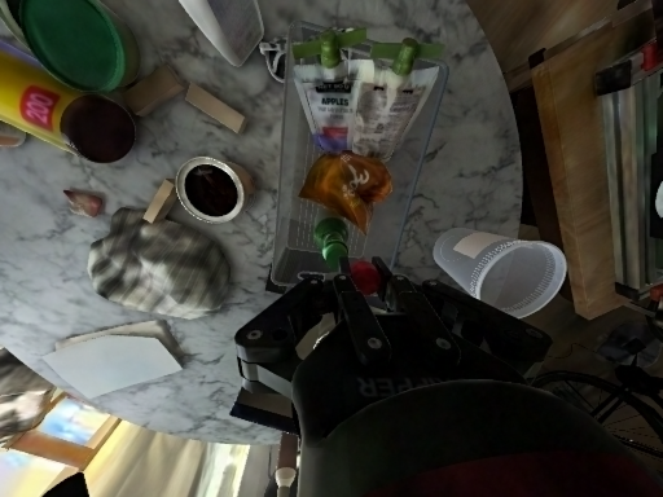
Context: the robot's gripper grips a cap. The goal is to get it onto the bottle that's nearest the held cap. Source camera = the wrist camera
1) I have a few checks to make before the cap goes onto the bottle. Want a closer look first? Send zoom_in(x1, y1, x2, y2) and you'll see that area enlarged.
zoom_in(300, 200, 430, 330)
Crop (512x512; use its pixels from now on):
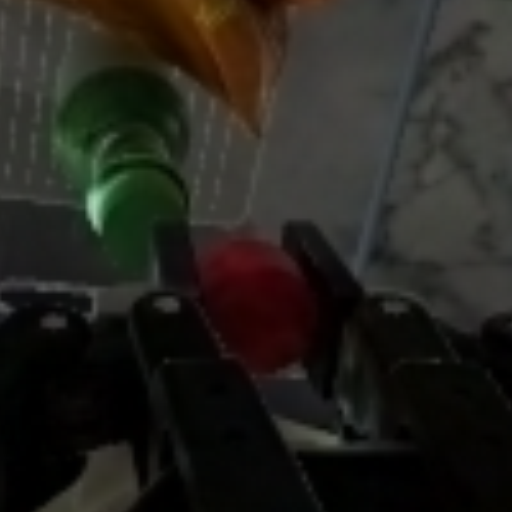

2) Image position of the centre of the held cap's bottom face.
[241, 293]

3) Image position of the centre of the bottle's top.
[146, 234]

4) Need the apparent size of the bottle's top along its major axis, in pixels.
91

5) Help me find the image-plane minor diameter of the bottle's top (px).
83

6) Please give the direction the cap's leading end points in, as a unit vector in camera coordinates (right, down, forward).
[-0.06, -0.33, 0.94]

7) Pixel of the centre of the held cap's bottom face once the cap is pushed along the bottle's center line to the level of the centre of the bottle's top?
[217, 239]

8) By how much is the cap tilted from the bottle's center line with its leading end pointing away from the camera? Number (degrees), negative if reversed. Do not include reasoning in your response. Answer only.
0.2

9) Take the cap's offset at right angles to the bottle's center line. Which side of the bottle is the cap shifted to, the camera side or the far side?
The far side, 7.3 mm.

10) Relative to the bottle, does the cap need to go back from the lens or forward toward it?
Forward toward the lens, 7.3 mm.
